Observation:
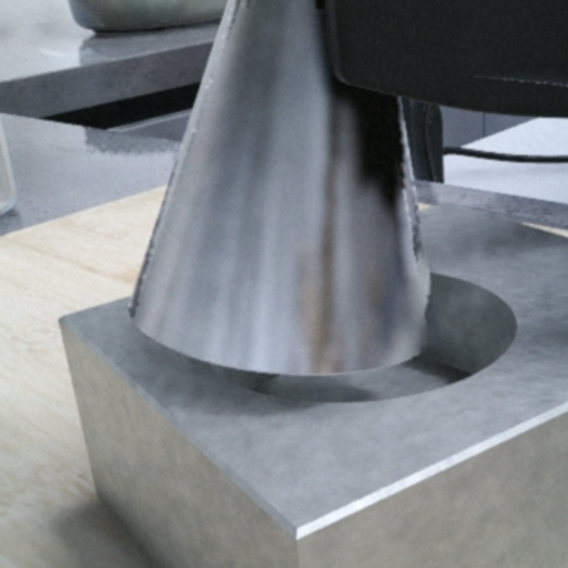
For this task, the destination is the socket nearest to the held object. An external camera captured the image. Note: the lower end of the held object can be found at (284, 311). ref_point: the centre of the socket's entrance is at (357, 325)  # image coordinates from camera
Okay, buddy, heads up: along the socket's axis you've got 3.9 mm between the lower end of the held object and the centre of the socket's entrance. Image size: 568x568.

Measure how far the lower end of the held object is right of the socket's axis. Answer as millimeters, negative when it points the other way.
-9.8
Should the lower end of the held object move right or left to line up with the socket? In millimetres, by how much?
right, 9.8 mm
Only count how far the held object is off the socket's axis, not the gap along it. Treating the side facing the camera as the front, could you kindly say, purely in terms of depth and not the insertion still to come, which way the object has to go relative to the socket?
Toward the back
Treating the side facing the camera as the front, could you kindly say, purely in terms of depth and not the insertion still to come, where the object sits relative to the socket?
In front of it
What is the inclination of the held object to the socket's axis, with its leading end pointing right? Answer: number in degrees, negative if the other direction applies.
-10
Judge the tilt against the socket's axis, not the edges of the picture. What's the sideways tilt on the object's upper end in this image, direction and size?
Right, 10°
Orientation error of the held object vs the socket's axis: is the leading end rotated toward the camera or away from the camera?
toward
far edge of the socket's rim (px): (347, 270)
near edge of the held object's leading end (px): (285, 375)
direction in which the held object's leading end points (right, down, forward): [-0.08, 0.93, 0.35]
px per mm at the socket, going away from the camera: 3.0
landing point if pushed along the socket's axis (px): (287, 337)
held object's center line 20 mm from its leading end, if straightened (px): (268, 167)
